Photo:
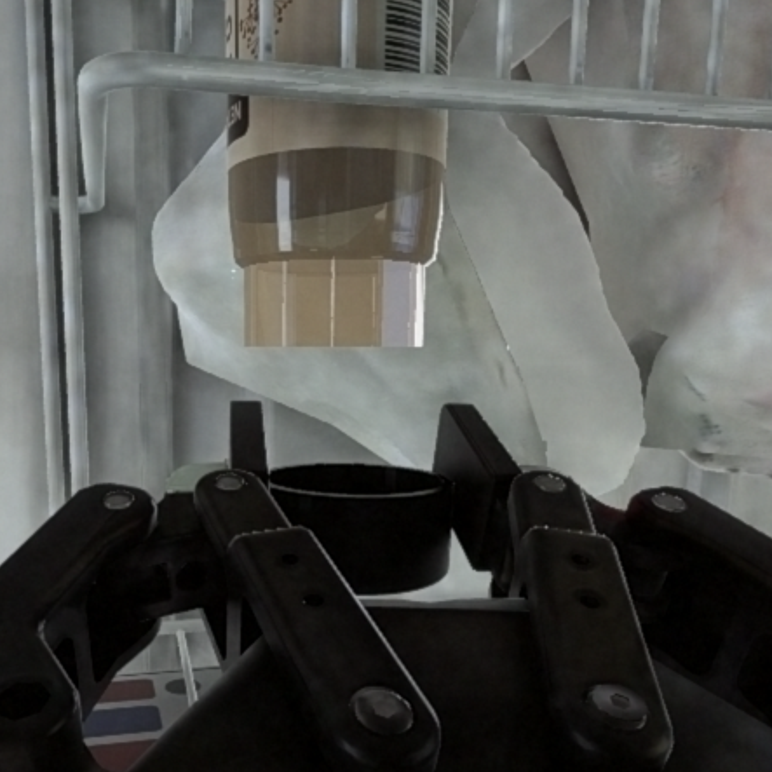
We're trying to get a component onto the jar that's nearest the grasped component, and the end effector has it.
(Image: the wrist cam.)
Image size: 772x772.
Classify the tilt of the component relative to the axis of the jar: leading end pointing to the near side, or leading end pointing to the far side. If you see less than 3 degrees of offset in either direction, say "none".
none
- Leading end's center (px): [352, 477]
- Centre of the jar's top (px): [331, 347]
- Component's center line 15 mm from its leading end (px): [350, 543]
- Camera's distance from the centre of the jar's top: 16.5 cm
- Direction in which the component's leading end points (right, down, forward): [0.01, -0.98, -0.19]
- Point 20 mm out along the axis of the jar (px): [329, 439]
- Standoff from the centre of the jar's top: 28 mm
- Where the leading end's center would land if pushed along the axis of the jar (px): [357, 348]
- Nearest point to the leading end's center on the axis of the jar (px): [328, 476]
